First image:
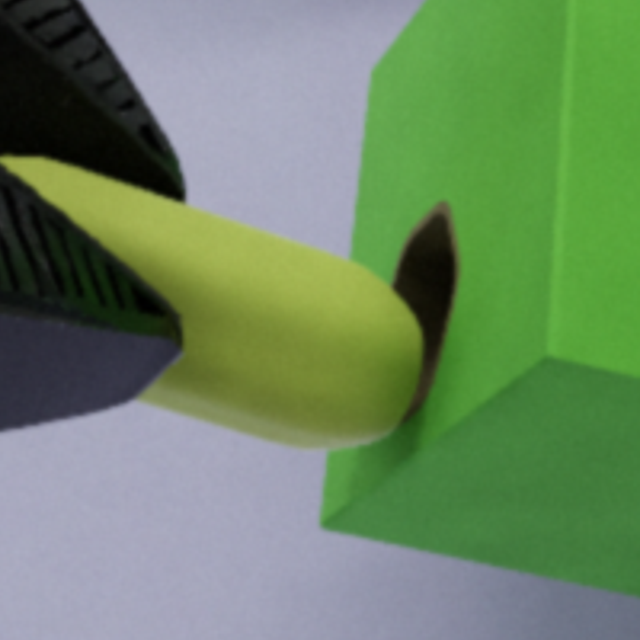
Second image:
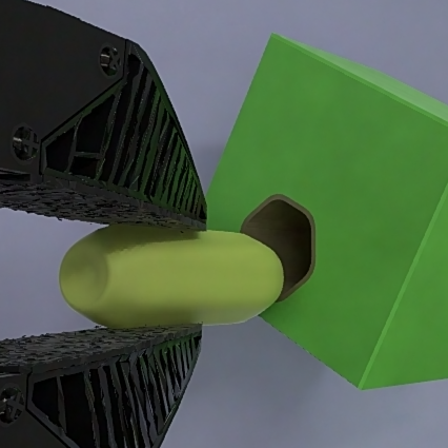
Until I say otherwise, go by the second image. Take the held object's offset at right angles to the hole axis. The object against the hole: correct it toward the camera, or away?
toward the camera
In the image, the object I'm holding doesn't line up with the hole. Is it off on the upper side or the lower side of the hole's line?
lower
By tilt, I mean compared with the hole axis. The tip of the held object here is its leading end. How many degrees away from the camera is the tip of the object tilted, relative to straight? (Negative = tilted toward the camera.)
7°
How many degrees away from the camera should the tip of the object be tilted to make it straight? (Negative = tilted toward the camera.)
-7°
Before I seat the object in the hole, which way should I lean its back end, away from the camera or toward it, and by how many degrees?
Away from the camera, by 7 degrees.
